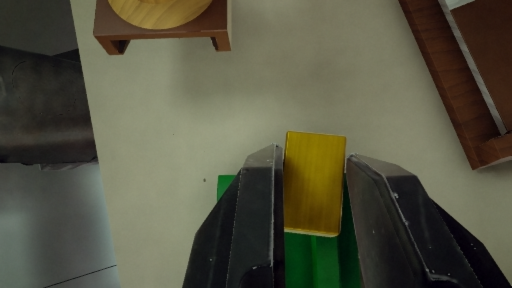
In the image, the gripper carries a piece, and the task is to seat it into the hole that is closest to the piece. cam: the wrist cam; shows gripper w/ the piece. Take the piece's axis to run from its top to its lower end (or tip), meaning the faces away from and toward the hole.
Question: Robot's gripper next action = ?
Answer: Twist the piece 8° counterclockwise, as seen from its top. Shift the piece 0.0066 m left and 0.0164 m toward the bottom of the picture. Then push it straight in.
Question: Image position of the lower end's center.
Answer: (309, 188)
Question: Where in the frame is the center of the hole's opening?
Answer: (287, 247)
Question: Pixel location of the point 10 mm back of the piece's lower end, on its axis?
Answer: (311, 183)
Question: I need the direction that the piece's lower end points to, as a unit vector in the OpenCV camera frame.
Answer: [0.07, 0.25, 0.97]
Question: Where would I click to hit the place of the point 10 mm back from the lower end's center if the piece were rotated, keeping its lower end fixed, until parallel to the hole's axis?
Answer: (312, 182)
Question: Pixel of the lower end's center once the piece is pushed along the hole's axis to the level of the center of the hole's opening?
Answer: (307, 192)
